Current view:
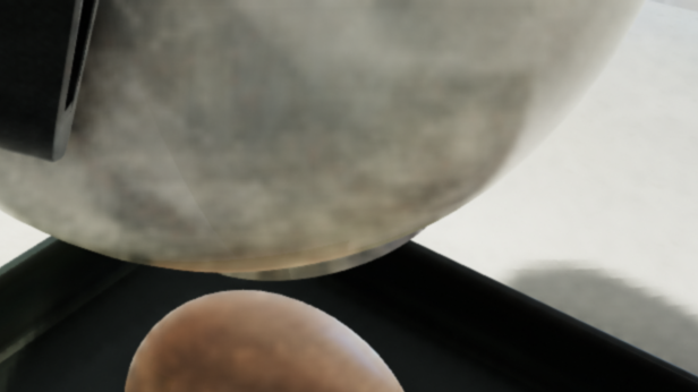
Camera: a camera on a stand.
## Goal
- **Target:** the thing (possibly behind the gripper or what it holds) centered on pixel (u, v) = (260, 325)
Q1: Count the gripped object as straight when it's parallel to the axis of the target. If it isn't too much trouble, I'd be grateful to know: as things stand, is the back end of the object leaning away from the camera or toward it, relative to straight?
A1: Away

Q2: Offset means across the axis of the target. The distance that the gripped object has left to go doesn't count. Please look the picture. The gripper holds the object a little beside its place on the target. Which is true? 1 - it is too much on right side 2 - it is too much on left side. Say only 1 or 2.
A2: 1

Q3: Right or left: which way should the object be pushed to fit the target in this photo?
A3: It should be pushed to the left.

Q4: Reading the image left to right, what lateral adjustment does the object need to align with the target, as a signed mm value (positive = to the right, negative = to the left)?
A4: -6.4 mm

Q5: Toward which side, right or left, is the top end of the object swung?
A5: left

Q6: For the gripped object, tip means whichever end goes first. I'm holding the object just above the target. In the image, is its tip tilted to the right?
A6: Yes

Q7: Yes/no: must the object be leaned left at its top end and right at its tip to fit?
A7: no
